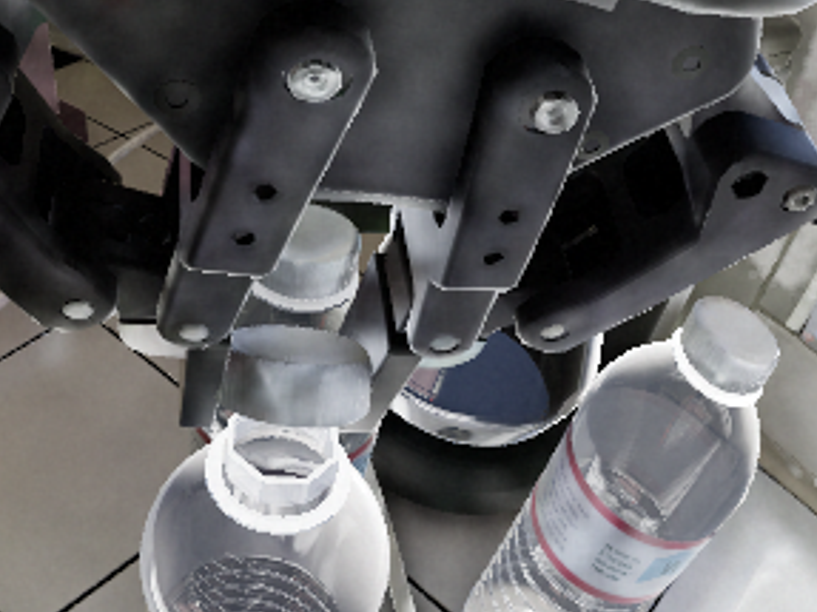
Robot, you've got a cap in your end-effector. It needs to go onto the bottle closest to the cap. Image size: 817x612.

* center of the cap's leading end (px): (291, 400)
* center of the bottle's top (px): (283, 437)
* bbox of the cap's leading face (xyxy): [214, 375, 368, 429]
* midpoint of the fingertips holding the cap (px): (274, 387)
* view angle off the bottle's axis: 40°
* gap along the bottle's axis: 12.1 mm
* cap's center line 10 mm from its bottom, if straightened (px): (296, 364)

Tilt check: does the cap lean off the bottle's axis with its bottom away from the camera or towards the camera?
towards

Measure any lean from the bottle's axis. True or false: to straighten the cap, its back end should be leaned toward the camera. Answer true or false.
true
